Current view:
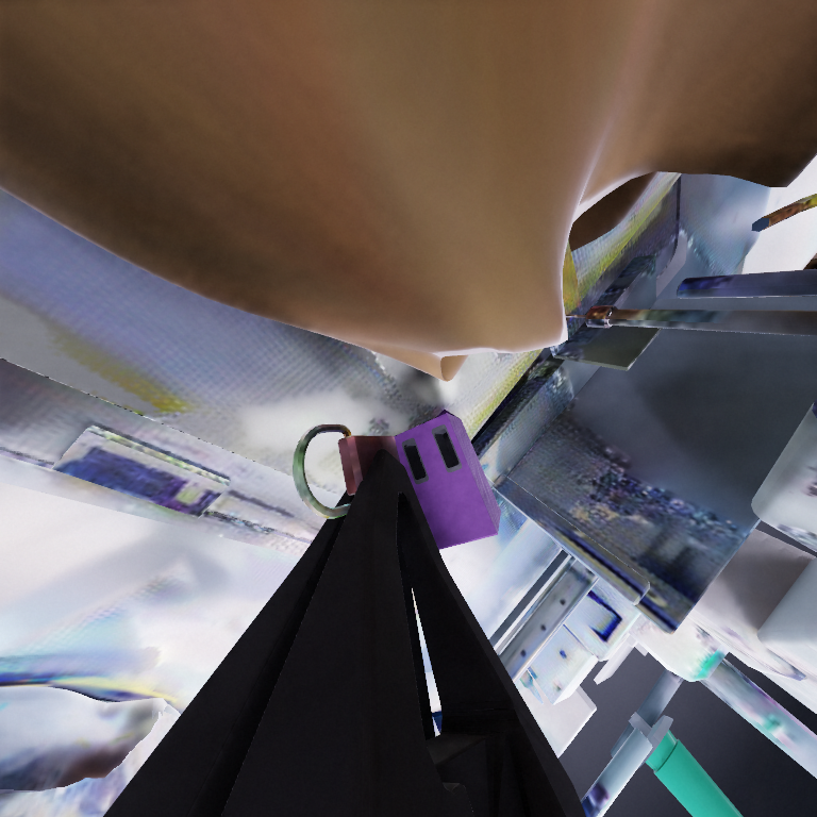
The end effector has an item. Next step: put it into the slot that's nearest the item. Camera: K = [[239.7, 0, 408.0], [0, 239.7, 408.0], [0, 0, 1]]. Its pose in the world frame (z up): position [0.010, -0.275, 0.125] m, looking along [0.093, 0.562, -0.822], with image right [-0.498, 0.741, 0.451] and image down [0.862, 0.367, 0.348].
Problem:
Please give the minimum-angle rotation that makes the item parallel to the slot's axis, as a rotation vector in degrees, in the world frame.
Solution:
[1, -1, -1]
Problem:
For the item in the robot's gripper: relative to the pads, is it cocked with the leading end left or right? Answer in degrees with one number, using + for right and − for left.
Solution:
0
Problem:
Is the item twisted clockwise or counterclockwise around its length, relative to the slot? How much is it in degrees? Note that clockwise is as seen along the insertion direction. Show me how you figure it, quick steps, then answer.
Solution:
Across its leading end, its midline runs from (389, 436) to (399, 477)
Matched to the slot, that would run from (387, 437) to (401, 477)
So it's rolled about 7° clockwise
=> Clockwise, 7°
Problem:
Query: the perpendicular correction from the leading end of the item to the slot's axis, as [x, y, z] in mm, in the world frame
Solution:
[2.4, 0.9, 1.5]
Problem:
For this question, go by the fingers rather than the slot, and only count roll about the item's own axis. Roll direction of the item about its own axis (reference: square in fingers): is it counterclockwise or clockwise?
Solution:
Clockwise
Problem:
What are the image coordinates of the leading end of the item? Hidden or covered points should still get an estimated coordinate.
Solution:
(394, 456)
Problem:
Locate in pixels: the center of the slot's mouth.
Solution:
(414, 460)
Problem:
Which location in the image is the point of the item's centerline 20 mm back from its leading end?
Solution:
(365, 462)
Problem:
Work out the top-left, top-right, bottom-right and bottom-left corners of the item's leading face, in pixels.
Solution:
(384, 438), (395, 435), (404, 476), (393, 479)
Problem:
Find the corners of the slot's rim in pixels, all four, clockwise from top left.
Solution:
(403, 445), (414, 441), (426, 476), (415, 480)
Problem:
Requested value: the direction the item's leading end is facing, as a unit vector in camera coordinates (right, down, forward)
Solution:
[0.39, 0.10, 0.92]
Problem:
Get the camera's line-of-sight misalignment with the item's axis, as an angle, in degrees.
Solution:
27°
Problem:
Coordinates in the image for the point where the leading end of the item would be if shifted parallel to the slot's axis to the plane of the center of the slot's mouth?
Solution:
(414, 454)
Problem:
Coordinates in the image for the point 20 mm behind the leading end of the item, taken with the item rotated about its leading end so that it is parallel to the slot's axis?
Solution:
(365, 460)
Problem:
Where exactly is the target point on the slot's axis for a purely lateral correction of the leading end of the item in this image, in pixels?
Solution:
(394, 464)
